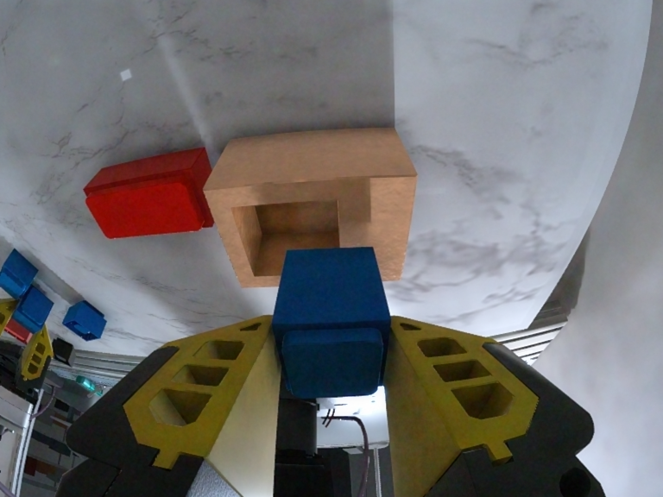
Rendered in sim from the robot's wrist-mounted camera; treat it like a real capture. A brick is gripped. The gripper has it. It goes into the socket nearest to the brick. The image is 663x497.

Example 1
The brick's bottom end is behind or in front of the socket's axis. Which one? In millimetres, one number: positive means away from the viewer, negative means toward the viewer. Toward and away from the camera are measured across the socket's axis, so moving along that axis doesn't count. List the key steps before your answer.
Leading end at (331, 283), socket at (290, 242)
Gap along the axis ≈ 7.1 mm
Pushed straight in, it lands at (331, 269)
Its miss has a component of 25.2 px away from the viewer
Scale that way ≈ 1.79 px/mm
Offset = 25.2 / 1.79 = 14.1 mm
Answer: 14.1

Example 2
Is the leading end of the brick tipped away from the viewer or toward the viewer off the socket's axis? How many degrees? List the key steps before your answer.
If it were straight, the brick would be seen about 51° from end-on
It's seen about 37° from end-on
Its tail end leans 51 - 37 = 14° toward the viewer, so its leading end points away from the viewer
Answer: Away, 14°

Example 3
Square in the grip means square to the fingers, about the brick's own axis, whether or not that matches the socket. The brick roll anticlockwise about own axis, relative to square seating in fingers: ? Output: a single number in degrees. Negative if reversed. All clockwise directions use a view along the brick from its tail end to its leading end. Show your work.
Across its leading end, its midline runs from (290, 284) to (371, 281)
Square in the fingers, that would run from (290, 283) to (371, 282)
So it's rolled about 2° anticlockwise
Answer: 2

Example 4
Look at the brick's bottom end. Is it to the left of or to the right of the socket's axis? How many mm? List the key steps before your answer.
Leading end at (331, 283), socket at (290, 242)
Gap along the axis ≈ 7.1 mm
Pushed straight in, it lands at (331, 269)
Its miss has a component of 41.3 px to the right
Scale that way ≈ 2.6 px/mm
Offset = 41.3 / 2.6 = 15.9 mm
Answer: Right, 15.9 mm
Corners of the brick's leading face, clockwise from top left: (286, 249), (373, 246), (370, 311), (295, 314)
